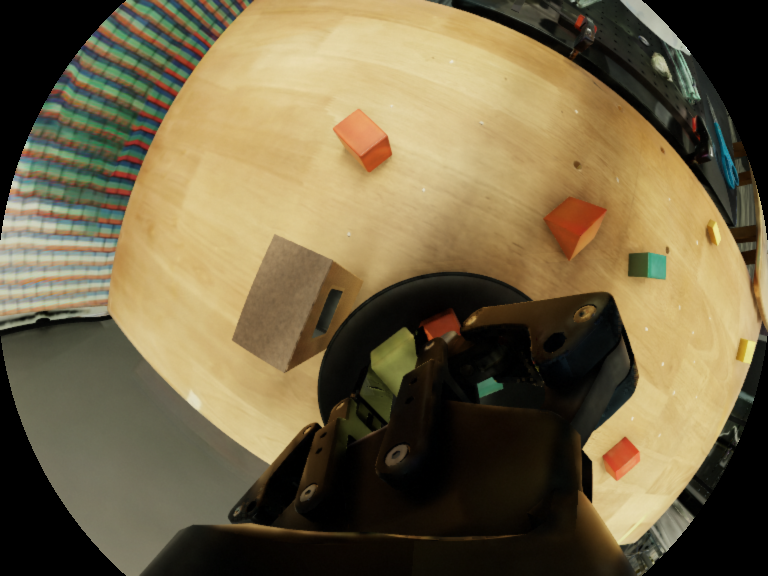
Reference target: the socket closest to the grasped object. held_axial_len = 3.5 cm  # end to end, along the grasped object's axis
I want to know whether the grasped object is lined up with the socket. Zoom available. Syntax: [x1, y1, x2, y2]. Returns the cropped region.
[270, 260, 440, 430]
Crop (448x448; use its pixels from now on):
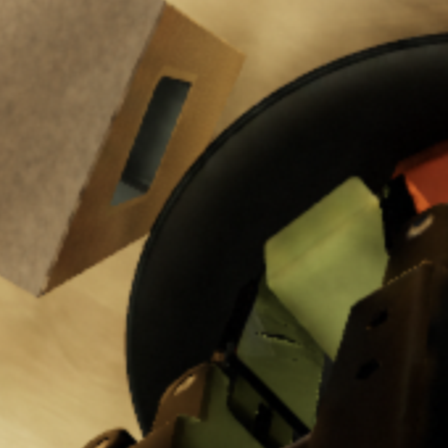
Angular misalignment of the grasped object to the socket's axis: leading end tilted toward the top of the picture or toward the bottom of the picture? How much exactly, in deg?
Up, 24°
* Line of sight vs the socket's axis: 77°
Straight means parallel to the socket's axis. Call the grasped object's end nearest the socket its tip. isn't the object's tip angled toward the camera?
yes
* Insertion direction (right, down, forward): [-0.91, -0.41, 0.08]
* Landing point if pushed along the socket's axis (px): (150, 147)
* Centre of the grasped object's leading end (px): (312, 224)
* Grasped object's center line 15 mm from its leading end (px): (355, 273)
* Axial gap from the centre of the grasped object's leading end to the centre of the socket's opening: 39 mm
